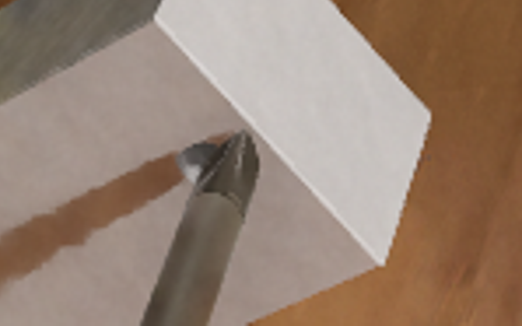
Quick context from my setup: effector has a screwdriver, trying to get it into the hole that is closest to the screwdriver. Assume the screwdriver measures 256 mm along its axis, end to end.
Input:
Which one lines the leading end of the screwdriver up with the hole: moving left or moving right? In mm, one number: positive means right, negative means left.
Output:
-2.2
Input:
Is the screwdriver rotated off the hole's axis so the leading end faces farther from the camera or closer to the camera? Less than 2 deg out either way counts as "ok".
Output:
Farther
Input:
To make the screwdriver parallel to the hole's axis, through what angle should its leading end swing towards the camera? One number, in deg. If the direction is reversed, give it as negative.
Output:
10
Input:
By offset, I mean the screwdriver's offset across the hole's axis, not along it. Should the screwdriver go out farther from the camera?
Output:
Yes
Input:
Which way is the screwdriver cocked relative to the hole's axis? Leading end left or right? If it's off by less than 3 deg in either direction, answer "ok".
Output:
ok
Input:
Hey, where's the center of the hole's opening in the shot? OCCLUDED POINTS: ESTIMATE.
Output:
[207, 166]
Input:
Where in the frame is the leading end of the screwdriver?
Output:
[244, 132]
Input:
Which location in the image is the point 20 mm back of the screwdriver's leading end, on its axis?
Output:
[201, 248]
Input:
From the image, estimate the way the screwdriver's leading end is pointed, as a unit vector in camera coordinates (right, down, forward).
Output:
[0.19, -0.35, 0.92]
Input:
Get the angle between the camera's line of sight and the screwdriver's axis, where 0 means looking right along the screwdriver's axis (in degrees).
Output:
35 deg
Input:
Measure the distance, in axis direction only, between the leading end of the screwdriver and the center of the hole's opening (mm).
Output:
1.0 mm
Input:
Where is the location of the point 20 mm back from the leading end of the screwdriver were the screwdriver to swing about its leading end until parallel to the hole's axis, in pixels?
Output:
[187, 270]
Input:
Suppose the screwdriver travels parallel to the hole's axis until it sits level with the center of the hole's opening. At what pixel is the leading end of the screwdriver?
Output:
[247, 125]
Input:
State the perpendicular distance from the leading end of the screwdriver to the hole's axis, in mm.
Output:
8.2 mm
